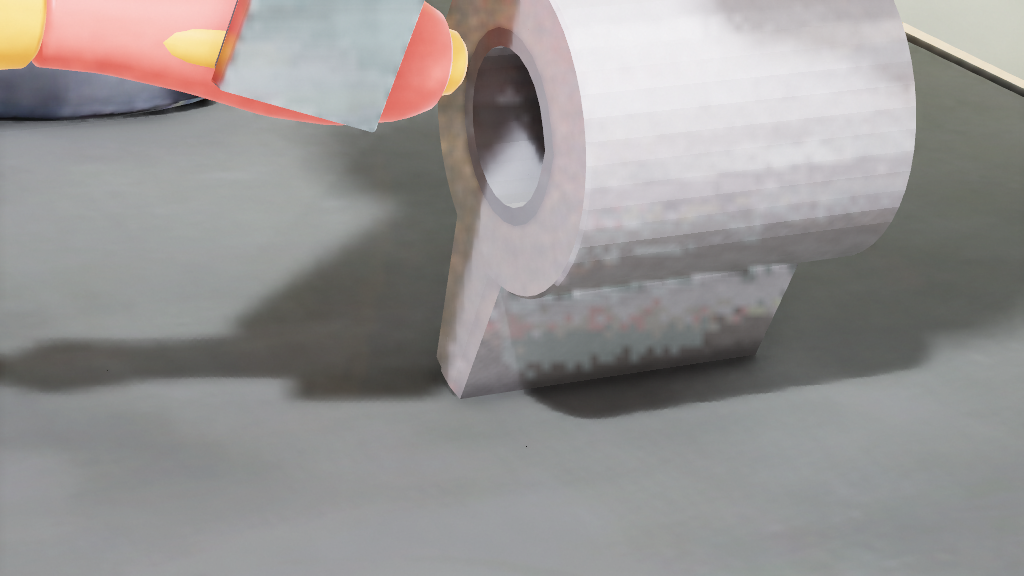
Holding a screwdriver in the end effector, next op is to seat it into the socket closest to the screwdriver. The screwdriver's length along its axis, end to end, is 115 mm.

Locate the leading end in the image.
[463, 64]

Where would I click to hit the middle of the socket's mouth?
[508, 127]

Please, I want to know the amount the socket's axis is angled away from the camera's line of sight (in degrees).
65°

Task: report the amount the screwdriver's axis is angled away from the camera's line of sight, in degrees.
66°

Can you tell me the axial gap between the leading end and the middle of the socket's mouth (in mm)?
9.6 mm

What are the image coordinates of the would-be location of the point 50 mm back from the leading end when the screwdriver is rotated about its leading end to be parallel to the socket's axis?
[128, 96]

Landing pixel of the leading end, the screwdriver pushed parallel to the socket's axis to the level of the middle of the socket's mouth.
[523, 58]

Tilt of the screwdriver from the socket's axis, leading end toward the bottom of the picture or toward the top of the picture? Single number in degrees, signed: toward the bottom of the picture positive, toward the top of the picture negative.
+11

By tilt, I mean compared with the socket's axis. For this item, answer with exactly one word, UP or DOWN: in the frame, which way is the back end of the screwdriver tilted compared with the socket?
UP

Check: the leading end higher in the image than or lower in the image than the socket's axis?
Higher

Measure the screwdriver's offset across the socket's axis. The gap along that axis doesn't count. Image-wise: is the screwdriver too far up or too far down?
Too far up

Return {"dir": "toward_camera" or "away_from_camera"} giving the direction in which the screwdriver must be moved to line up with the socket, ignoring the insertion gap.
{"dir": "away_from_camera"}

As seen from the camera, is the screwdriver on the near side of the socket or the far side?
near

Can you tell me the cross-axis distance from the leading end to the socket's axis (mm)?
12.4 mm
